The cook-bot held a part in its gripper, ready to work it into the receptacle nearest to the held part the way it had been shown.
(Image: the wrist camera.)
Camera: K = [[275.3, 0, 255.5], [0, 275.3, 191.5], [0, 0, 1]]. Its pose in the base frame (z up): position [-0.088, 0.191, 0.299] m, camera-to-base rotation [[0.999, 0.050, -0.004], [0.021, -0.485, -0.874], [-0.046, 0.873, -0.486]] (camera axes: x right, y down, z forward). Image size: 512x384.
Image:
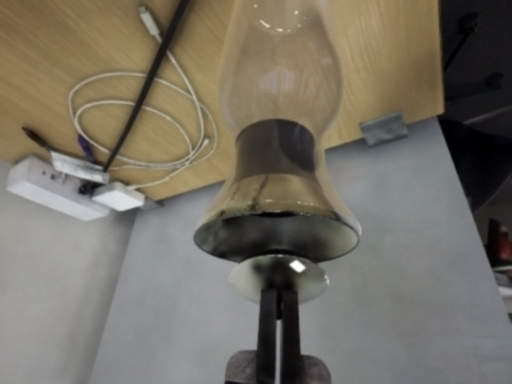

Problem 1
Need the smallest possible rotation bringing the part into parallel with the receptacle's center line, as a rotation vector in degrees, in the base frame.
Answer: [19, 1, 0]

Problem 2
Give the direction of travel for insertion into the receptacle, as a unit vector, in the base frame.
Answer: [0.00, 0.00, -1.00]

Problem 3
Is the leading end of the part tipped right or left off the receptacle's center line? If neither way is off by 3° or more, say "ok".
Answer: ok

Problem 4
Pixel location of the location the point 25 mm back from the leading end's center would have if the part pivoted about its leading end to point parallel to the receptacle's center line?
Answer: (277, 323)

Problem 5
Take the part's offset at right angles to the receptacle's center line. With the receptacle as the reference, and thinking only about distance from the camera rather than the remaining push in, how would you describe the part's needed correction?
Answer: Closer to the camera

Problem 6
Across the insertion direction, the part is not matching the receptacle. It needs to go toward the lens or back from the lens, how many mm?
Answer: Toward the lens, 13 mm.

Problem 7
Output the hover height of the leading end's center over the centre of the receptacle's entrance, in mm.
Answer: 10 mm

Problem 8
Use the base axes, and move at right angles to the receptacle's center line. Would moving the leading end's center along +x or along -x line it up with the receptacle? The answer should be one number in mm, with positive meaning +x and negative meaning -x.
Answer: -2

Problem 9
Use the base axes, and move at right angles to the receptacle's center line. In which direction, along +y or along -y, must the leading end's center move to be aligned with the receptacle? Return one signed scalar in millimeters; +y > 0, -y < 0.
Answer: 13

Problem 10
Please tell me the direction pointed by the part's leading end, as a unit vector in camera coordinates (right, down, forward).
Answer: [0.05, -0.67, 0.74]

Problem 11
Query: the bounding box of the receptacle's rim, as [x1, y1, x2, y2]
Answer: [198, 212, 357, 264]

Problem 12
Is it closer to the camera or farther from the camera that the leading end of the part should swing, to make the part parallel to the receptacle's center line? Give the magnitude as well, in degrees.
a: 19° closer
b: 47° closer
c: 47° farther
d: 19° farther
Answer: a

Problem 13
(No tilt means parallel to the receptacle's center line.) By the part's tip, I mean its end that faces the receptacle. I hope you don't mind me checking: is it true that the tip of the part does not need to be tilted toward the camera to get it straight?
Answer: No

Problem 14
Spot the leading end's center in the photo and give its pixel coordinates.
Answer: (277, 271)

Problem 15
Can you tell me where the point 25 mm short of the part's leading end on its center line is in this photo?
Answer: (278, 319)

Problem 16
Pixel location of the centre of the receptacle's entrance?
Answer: (276, 244)
